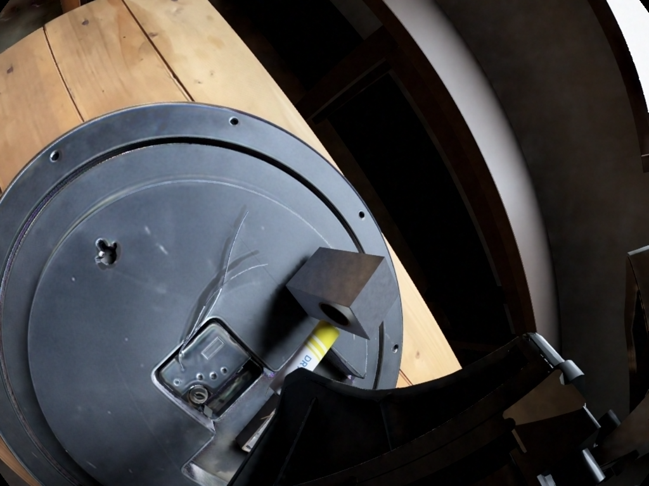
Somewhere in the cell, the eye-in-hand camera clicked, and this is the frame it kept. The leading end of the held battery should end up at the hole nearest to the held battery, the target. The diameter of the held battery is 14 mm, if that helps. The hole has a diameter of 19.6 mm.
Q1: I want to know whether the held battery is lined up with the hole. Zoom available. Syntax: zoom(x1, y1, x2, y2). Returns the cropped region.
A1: zoom(260, 270, 380, 390)
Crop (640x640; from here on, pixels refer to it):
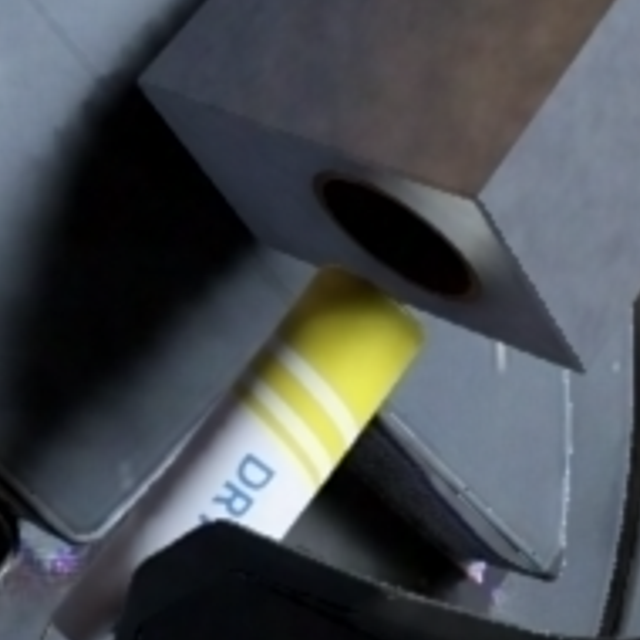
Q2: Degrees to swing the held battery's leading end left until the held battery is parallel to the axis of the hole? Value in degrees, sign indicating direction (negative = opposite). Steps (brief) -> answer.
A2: Leading end at (376, 298)
20 mm back along its center line: (268, 444)
If it were straight, that would be at (267, 442)
The difference has a component of 2.2 px right
At about 9.47 px/mm, that's 2.2 / 9.47 = 0.2 mm
Its rear end leans asin(0.2 / 20) = 1° that way, so its leading end points left
Final answer: -1
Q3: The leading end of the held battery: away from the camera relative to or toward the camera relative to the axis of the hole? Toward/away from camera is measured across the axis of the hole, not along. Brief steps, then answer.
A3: Leading end at (376, 298), hole at (395, 238)
Gap along the axis ≈ 5.8 mm
Pushed straight in, it lands at (407, 257)
Its miss has a component of 8.3 px away from the camera
Scale that way ≈ 2.79 px/mm
Offset = 8.3 / 2.79 = 3.0 mm
Final answer: Away
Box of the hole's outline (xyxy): [323, 179, 471, 294]
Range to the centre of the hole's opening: 16.0 cm
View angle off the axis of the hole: 72 degrees
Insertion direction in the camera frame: [0.58, -0.66, 0.48]
